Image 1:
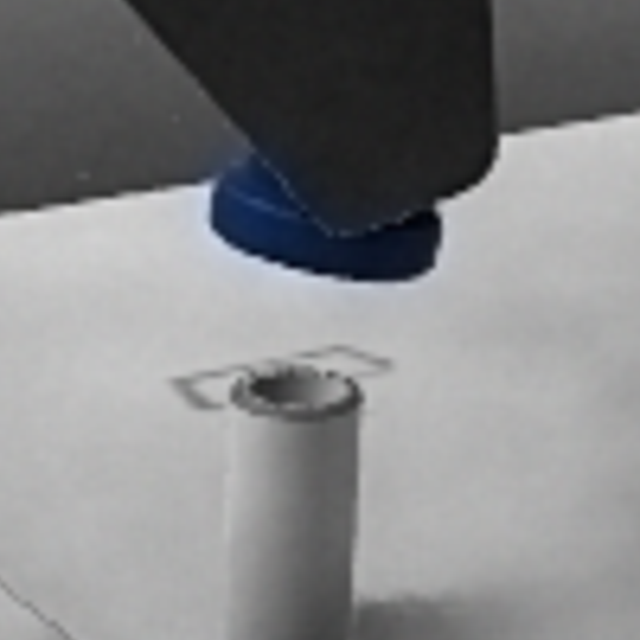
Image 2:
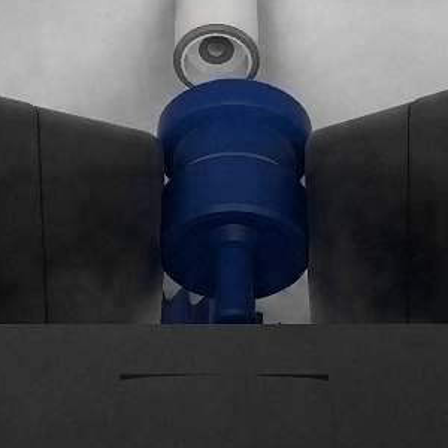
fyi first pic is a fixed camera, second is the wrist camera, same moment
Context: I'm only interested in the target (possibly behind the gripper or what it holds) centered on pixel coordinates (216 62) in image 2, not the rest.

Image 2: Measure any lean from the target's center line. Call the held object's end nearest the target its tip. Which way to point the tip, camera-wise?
Away from the camera.
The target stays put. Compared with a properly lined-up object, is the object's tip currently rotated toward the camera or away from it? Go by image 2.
The tip is rotated 10° toward the camera.
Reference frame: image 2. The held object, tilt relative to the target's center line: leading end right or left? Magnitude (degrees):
right, 1°
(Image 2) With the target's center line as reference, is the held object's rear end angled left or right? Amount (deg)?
left, 1°
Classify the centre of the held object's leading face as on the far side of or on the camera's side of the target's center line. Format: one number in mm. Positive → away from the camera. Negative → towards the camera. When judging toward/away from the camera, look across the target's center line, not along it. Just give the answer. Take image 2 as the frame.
1.6
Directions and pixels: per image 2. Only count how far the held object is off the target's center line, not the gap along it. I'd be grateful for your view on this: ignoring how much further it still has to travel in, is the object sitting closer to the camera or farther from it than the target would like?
farther
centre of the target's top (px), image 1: [296, 387]
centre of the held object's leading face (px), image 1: [320, 246]
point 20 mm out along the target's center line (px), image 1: [301, 68]
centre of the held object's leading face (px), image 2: [234, 129]
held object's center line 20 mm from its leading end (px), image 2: [234, 302]
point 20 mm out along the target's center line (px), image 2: [216, 193]
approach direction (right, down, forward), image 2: [0.04, -0.53, 0.85]
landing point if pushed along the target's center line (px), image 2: [233, 76]
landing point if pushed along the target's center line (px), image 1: [317, 377]
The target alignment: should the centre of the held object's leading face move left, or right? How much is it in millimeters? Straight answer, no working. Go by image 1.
left, 1.3 mm
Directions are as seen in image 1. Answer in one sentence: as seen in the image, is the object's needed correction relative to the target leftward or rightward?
Its needed correction is leftward.
